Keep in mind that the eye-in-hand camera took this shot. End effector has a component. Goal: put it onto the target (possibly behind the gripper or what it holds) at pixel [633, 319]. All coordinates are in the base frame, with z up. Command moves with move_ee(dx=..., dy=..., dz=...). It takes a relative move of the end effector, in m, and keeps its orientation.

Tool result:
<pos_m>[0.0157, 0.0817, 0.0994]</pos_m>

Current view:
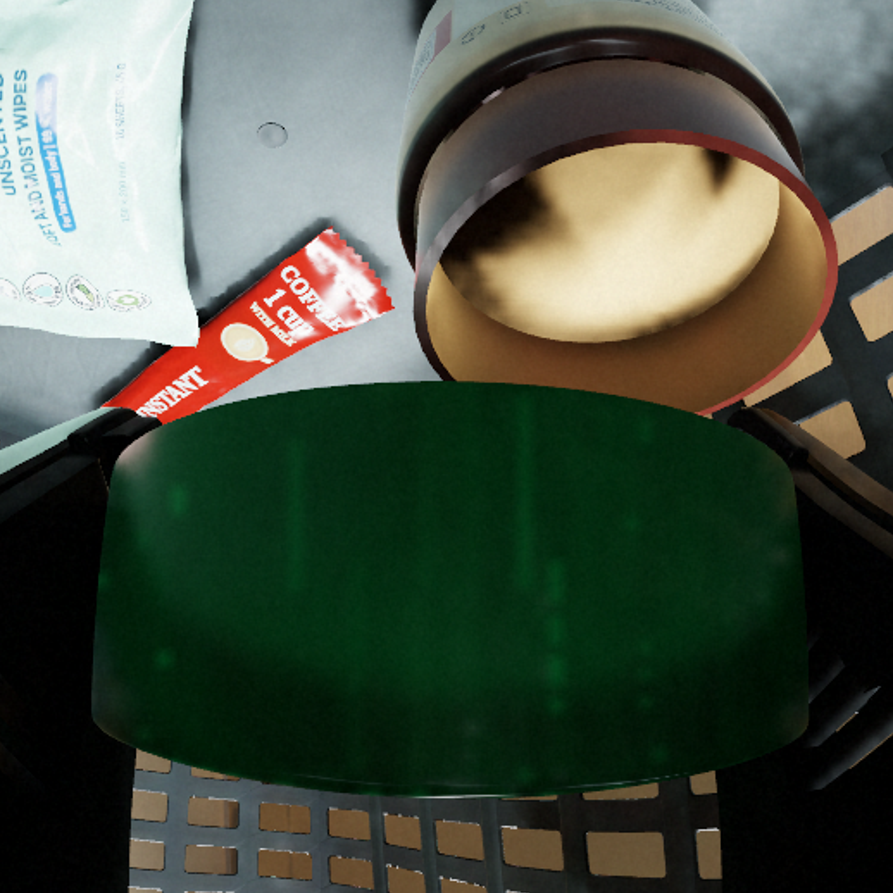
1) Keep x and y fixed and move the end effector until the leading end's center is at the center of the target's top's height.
move_ee(dx=0.0000, dy=0.0000, dz=-0.0307)
